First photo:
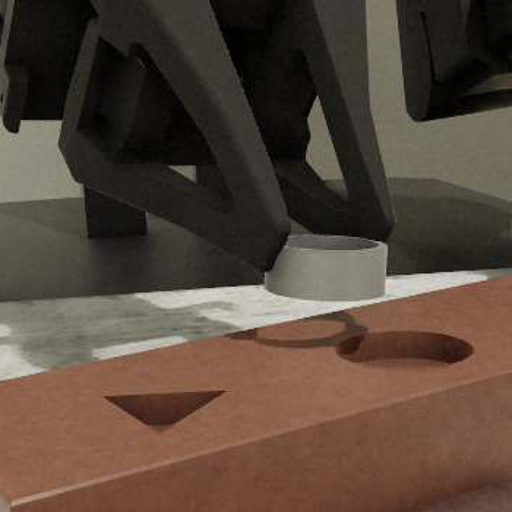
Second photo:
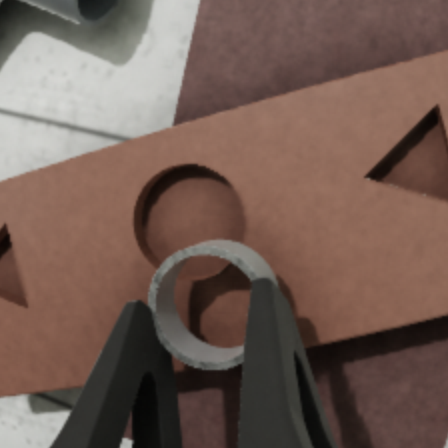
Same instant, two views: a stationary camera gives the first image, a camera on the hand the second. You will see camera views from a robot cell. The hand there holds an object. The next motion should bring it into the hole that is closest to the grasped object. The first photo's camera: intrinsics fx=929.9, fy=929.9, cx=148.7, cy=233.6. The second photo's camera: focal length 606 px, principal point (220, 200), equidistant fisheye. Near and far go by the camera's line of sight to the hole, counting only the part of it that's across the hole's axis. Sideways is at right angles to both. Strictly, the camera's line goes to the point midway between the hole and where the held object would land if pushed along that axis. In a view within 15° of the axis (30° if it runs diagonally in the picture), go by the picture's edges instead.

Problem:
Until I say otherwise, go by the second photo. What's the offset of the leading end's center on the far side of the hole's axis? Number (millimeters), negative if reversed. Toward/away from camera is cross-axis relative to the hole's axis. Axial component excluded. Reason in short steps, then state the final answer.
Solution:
The second photo: leading end at (222, 298), hole at (187, 222)
The first photo: leading end at (323, 289), hole at (403, 348)
Let g be the gap along the axis, d the offset away from the second photo's camera, and s the offset downward in the second photo
s ≈ 19.7 mm
In the second photo it looks -1.9 mm out along the axis: 0.29 g + 0.93 d - 0.21 s = -1.9
In the first photo it looks 13.5 mm out along the axis: 0.96 g + 0.24 d + 0.15 s = 13.5
Solving: g = 11.3 mm, d = -1.1 mm
Final answer: -1.1
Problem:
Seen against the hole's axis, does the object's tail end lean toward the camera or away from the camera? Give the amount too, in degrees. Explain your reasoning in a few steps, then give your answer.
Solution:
If it were straight, the object would be seen about 18° from end-on
It's seen about 22° from end-on
Its tail end leans 22 - 18 = 4° away from the camera, so its leading end points toward the camera
Final answer: away, 4 degrees
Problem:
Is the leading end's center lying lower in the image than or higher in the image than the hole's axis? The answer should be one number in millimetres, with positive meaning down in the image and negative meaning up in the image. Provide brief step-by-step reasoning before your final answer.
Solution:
Leading end at (222, 298), hole at (187, 222)
Gap along the axis ≈ 11.2 mm
Pushed straight in, it lands at (232, 288)
Its miss has a component of 79.6 px down in the image
Scale that way ≈ 4.04 px/mm
Offset = 79.6 / 4.04 = 19.7 mm
Final answer: 19.7
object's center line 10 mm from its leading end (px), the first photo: (325, 246)
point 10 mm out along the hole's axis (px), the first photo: (401, 303)
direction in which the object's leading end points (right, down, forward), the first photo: [-0.01, 0.99, 0.13]
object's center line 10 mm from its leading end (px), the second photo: (207, 308)
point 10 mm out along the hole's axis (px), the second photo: (176, 226)
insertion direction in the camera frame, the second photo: [0.22, -0.06, 0.97]
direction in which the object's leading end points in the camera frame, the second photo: [0.31, -0.06, 0.95]
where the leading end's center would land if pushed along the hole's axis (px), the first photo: (326, 336)
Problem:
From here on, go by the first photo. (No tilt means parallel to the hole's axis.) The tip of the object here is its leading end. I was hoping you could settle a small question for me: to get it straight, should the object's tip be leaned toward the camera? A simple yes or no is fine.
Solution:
No
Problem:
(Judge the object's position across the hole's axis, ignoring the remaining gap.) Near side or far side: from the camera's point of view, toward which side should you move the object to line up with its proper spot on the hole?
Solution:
Near side
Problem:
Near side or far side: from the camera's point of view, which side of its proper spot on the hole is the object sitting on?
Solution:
Far side
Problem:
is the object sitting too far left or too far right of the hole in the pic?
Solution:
too far left
